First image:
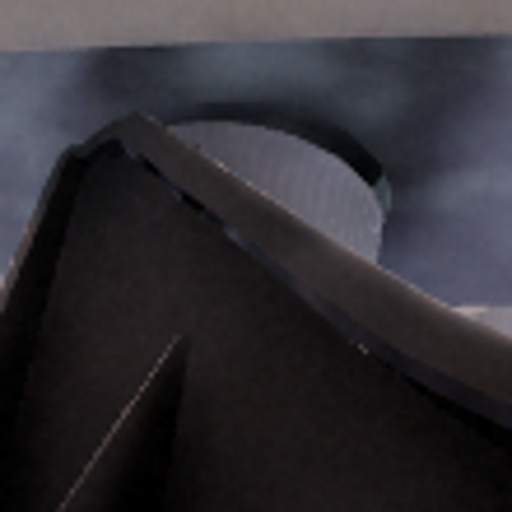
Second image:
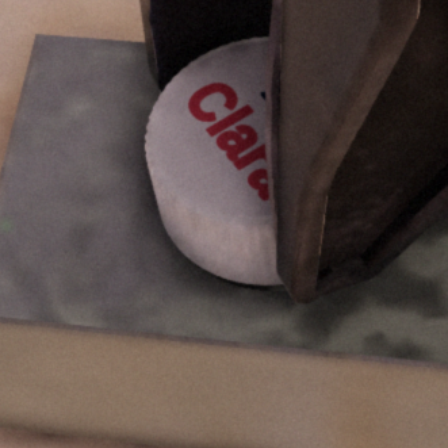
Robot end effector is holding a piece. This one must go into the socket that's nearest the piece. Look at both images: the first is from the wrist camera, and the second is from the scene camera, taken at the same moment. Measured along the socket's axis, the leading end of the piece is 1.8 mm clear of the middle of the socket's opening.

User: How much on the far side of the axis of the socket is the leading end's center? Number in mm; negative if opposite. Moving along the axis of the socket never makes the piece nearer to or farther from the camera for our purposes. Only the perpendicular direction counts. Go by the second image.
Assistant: -0.1
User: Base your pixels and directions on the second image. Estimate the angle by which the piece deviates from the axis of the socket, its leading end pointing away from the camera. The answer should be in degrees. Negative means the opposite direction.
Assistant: 2.0
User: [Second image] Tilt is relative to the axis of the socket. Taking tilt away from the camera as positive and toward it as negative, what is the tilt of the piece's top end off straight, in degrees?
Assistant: -2.0°
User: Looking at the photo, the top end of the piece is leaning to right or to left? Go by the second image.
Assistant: left
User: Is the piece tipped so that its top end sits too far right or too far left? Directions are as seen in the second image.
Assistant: left
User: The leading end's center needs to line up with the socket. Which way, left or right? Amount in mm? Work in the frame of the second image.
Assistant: 0.4 mm right
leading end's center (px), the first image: (246, 209)
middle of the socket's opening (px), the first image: (251, 195)
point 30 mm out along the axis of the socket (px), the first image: (220, 437)
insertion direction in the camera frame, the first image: [0.08, -0.78, 0.62]
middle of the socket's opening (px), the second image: (277, 191)
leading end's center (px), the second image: (273, 184)
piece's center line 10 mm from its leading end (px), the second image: (264, 139)
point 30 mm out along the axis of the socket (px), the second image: (272, 42)
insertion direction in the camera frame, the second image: [0.09, 0.64, 0.76]
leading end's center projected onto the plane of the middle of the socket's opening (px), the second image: (274, 192)
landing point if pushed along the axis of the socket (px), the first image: (248, 196)
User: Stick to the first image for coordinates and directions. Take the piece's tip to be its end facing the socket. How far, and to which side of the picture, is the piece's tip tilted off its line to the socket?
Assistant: 4.5° to the right
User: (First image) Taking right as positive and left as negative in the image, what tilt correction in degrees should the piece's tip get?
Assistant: -4.5°
